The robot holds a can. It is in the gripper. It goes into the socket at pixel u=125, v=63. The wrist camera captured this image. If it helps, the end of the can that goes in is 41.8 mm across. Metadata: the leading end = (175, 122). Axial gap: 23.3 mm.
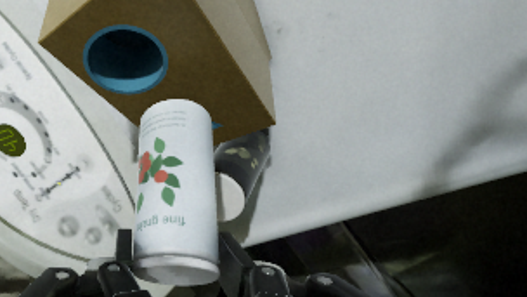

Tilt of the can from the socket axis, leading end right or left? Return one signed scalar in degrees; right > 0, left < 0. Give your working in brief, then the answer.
Leading end at (175, 122)
50 mm back along its center line: (173, 198)
If it were straight, that would be at (173, 198)
The difference has a component of 0.8 px right
At about 1.91 px/mm, that's 0.8 / 1.91 = 0.4 mm
Its rear end leans asin(0.4 / 50) = 0° that way
Answer: 0

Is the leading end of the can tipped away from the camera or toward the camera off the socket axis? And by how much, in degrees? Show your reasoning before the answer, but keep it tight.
Leading end at (175, 122)
50 mm back along its center line: (173, 198)
If it were straight, that would be at (173, 198)
The difference has a component of 0.1 px toward the camera
At about 0.86 px/mm, that's 0.1 / 0.86 = 0.1 mm
Its rear end leans asin(0.1 / 50) = 0° that way
Answer: 0 degrees

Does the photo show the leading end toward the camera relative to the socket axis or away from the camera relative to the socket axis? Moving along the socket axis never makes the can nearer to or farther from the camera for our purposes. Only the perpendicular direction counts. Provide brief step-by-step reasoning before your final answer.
Leading end at (175, 122), socket at (125, 63)
Gap along the axis ≈ 23.3 mm
Pushed straight in, it lands at (176, 91)
Its miss has a component of 25.5 px away from the camera
Scale that way ≈ 1.29 px/mm
Offset = 25.5 / 1.29 = 19.8 mm
Answer: away

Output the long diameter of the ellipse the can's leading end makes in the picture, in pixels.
69 px

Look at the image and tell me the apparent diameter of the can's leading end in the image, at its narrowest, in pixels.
45 px

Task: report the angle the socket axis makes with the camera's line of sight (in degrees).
43 degrees

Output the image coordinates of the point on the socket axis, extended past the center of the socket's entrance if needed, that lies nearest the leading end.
(121, 95)
